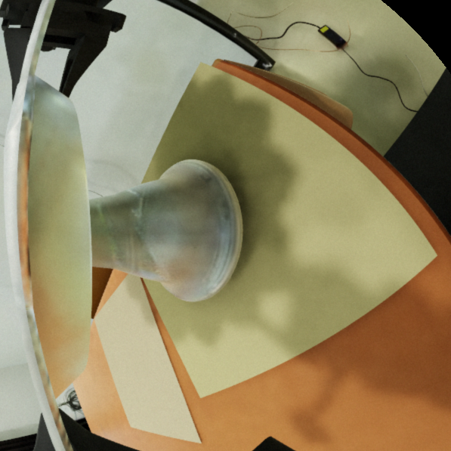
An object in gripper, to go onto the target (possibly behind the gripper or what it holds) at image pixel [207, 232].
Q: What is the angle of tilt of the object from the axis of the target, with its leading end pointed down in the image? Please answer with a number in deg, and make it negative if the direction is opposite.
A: 0

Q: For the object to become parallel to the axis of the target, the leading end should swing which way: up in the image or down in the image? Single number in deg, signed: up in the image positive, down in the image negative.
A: 0

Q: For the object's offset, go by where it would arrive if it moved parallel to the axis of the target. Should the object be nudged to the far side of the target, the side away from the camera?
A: No

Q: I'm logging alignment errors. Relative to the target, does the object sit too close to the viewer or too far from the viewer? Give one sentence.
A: It sits too far from the viewer.

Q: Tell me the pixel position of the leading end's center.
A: [187, 230]

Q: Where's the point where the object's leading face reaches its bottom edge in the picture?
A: [187, 299]

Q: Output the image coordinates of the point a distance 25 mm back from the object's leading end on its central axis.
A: [166, 230]

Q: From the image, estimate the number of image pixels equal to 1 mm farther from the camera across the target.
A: 0.7

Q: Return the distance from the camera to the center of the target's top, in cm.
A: 24.2 cm

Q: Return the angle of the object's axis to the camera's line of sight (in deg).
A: 50

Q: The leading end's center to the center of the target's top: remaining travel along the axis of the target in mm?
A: 12 mm

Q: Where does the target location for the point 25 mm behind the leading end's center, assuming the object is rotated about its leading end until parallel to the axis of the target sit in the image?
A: [166, 230]

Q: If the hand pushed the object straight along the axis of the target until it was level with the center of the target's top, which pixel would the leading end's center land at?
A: [195, 230]

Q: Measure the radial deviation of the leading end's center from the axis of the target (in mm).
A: 18
